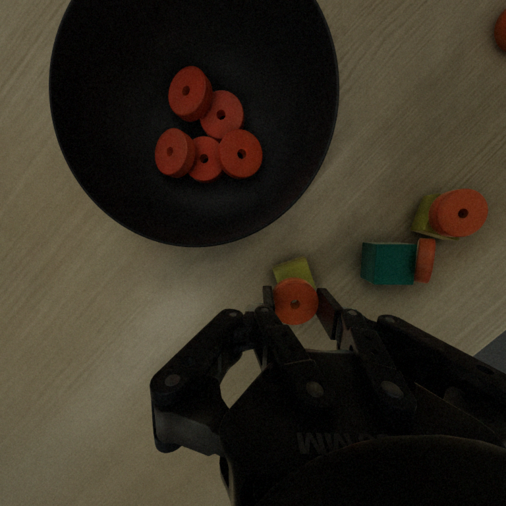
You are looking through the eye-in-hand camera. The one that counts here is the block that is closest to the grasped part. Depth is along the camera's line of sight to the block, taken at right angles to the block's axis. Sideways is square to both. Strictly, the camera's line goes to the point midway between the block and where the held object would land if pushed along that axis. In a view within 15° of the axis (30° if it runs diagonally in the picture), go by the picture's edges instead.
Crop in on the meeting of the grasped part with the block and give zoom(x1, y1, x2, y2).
zoom(240, 230, 350, 340)
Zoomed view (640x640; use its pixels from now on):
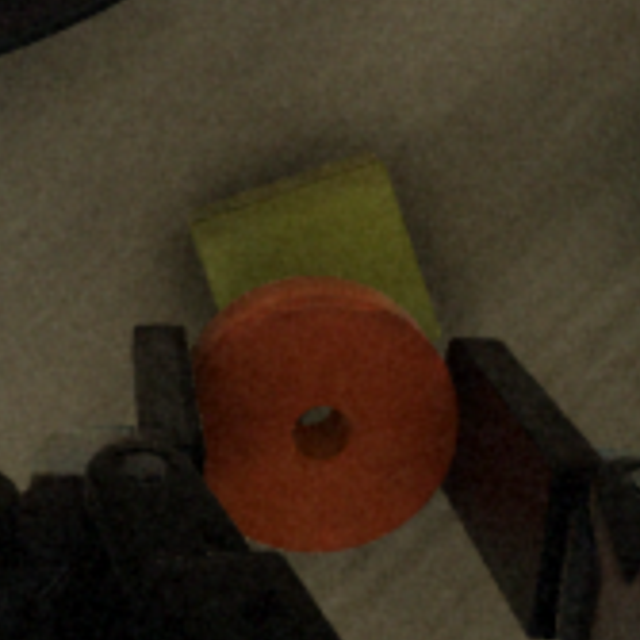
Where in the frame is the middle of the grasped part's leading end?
[307, 397]
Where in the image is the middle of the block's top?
[316, 282]
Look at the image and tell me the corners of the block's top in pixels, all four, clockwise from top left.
[186, 224], [384, 157], [445, 341], [250, 404]
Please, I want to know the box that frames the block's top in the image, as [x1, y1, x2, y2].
[186, 157, 445, 404]
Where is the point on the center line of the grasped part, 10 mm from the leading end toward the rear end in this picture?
[321, 431]
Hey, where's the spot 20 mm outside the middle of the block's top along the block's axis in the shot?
[337, 318]
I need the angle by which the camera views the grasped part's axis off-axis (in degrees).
28
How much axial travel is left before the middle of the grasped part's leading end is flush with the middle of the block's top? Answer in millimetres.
19.5 mm
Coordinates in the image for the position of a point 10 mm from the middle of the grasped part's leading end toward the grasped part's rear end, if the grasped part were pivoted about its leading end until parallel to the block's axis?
[317, 423]
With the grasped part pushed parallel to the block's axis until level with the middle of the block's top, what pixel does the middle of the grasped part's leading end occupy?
[289, 355]
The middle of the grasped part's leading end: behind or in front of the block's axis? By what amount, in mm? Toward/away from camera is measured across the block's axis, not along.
8.6 mm behind
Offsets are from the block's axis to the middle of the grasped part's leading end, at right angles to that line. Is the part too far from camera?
Yes
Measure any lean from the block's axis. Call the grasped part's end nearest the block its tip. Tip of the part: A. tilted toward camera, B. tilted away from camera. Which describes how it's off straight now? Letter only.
A
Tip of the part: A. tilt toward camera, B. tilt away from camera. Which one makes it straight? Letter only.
B
